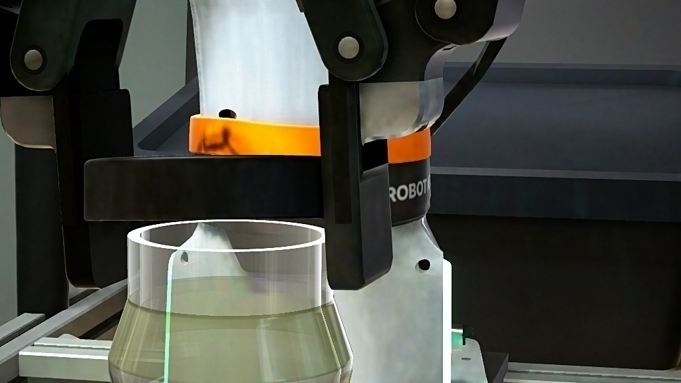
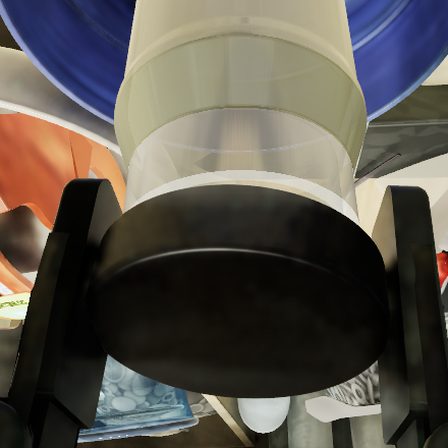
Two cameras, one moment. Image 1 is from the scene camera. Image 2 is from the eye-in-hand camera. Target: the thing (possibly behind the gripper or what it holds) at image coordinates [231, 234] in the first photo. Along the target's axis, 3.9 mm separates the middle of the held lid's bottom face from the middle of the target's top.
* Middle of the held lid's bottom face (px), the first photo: (216, 219)
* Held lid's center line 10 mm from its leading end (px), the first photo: (215, 166)
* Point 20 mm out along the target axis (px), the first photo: (231, 132)
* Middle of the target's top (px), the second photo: (240, 241)
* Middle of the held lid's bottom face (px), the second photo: (240, 279)
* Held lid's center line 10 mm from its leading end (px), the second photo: (236, 330)
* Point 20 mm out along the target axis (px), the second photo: (241, 356)
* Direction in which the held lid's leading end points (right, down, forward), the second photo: [0.06, -0.75, 0.66]
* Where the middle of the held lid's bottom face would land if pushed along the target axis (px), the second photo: (240, 260)
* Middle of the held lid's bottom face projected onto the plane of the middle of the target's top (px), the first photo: (216, 239)
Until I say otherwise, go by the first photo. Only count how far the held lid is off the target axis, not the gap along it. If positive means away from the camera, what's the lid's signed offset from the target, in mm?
-6.1 mm
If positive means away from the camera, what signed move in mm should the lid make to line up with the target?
+6.1 mm
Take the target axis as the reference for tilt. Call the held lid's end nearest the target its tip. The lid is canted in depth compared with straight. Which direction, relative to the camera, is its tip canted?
Toward the camera
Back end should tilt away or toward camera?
toward
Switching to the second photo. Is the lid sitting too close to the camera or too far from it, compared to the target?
Too far
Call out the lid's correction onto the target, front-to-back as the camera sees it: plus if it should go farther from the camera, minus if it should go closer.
-6.8 mm
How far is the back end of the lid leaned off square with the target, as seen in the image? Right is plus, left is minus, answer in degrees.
-4°
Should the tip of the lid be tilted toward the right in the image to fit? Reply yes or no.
no
